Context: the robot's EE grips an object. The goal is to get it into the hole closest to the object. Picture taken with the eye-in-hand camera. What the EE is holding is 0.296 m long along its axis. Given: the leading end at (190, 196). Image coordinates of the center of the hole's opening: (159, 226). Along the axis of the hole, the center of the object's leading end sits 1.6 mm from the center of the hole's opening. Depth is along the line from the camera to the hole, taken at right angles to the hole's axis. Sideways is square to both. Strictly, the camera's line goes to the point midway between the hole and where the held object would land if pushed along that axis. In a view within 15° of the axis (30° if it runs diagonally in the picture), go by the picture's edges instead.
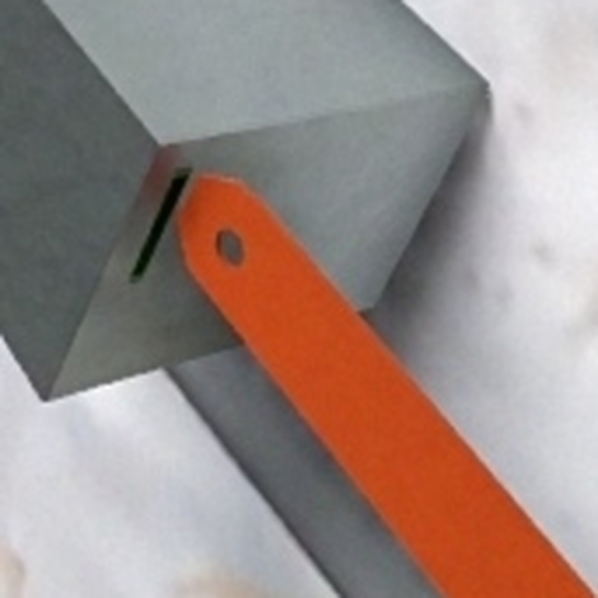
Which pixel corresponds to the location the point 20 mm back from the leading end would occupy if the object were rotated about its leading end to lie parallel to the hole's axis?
(311, 346)
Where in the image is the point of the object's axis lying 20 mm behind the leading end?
(316, 351)
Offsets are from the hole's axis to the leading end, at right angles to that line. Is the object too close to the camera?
Yes.
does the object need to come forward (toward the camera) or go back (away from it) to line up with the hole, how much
back, 3.3 mm
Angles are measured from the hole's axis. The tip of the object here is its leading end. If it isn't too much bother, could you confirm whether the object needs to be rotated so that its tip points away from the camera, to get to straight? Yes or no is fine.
Yes
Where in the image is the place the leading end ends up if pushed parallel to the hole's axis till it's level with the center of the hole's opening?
(181, 185)
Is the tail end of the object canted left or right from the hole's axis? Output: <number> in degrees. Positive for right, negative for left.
0
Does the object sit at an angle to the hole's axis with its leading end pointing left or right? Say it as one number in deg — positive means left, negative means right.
0
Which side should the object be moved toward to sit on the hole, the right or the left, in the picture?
left
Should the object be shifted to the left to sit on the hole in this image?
Yes
